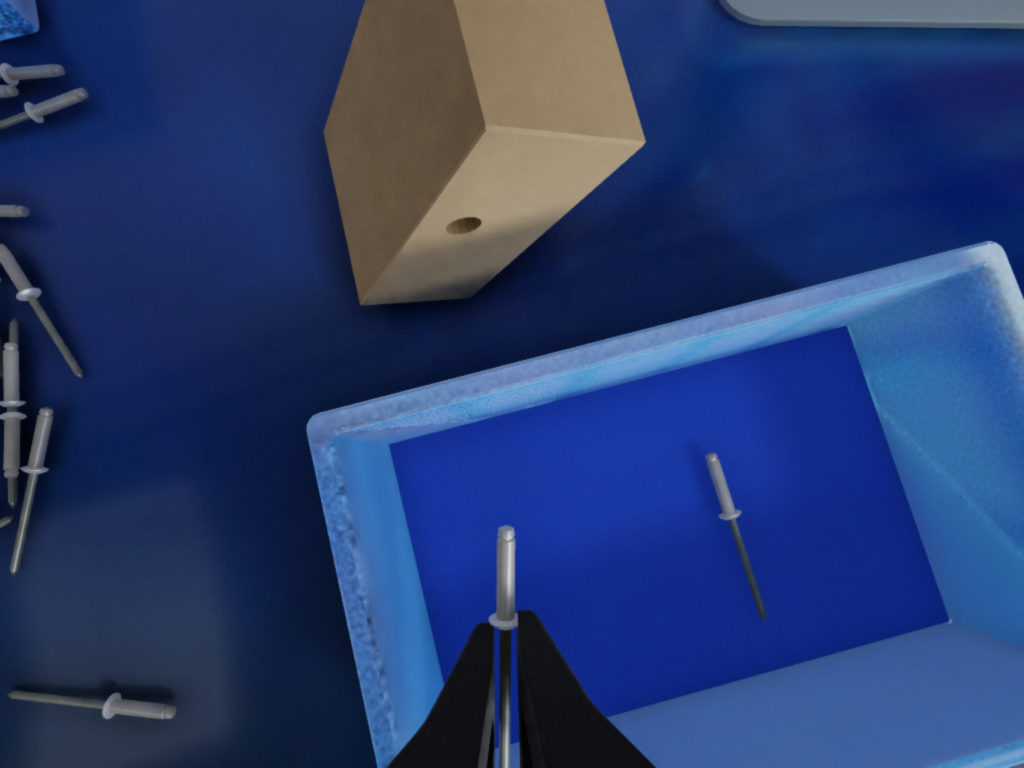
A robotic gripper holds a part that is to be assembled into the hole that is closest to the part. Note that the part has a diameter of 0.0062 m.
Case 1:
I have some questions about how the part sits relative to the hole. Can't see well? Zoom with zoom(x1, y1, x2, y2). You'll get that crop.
zoom(170, 140, 790, 760)
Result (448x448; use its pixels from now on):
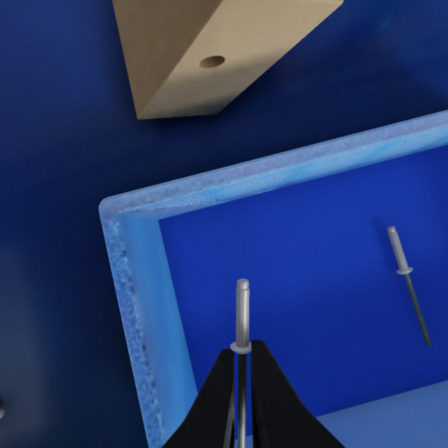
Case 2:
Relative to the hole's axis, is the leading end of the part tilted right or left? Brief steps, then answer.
Leading end at (242, 278)
30 mm back along its center line: (242, 395)
If it were straight, that would be at (272, 403)
The difference has a component of 28.9 px left
At about 4.08 px/mm, that's 28.9 / 4.08 = 7.1 mm
Its tail end leans asin(7.1 / 30) = 14° that way, so its leading end points right
=> Right
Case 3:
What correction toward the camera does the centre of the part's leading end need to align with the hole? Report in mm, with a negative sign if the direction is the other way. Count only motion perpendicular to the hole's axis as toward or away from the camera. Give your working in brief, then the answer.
Leading end at (242, 278), hole at (212, 62)
Gap along the axis ≈ 60.2 mm
Pushed straight in, it lands at (190, 55)
Its miss has a component of 11.8 px toward the camera
Scale that way ≈ 1.56 px/mm
Offset = 11.8 / 1.56 = 7.6 mm
=> -7.6
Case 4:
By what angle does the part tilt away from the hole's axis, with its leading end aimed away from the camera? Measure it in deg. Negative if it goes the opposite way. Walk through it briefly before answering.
If it were straight, the part would be seen about 96° from end-on
It's seen about 107° from end-on
Its tail end leans 107 - 96 = 11° away from the camera, so its leading end points toward the camera
=> -11
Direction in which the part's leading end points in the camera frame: [0.01, -1.00, -0.06]
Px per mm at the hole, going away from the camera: 1.5
